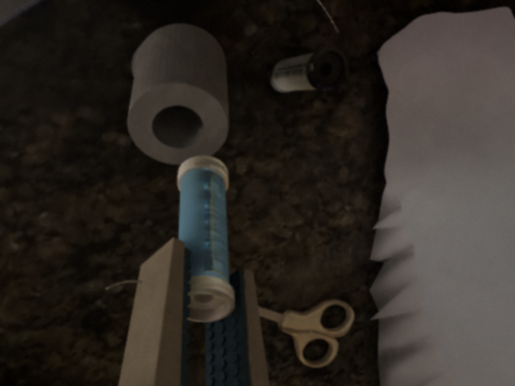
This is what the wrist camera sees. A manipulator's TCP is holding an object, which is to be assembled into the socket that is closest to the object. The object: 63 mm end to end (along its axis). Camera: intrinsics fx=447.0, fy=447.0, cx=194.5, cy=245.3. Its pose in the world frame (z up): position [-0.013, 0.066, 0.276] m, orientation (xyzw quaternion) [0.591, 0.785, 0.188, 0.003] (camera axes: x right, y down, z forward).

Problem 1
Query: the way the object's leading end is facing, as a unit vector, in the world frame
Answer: [-0.61, 0.00, -0.80]
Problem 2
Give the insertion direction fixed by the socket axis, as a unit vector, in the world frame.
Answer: [-0.61, 0.00, -0.79]
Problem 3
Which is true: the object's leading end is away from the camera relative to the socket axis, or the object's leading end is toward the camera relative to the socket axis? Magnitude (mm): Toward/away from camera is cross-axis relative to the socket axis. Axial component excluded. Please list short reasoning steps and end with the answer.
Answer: Leading end at (203, 174), socket at (178, 128)
Gap along the axis ≈ 30.8 mm
Pushed straight in, it lands at (203, 124)
Its miss has a component of 3.9 px toward the camera
Scale that way ≈ 1.83 px/mm
Offset = 3.9 / 1.83 = 2.1 mm
Final answer: 2.1 mm toward
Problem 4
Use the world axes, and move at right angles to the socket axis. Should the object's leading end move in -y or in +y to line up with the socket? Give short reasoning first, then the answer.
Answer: Move right ≈ -11.1 mm, along [-0.27, 0.94, 0.21]
Move away from the camera ≈ 2.2 mm, along [0.74, 0.34, -0.58]
y: -11.1 × 0.94 + 2.2 × 0.34 = -9.7 mm
Final answer: -y
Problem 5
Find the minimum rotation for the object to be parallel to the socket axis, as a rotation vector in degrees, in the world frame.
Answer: [0, 0, 0]
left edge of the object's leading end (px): (177, 173)
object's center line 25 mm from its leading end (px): (203, 221)
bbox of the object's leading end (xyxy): [177, 154, 228, 191]
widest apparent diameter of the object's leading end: 50 px
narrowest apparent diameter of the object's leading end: 37 px
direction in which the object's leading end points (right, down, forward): [0.01, -0.80, 0.60]
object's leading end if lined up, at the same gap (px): (175, 177)
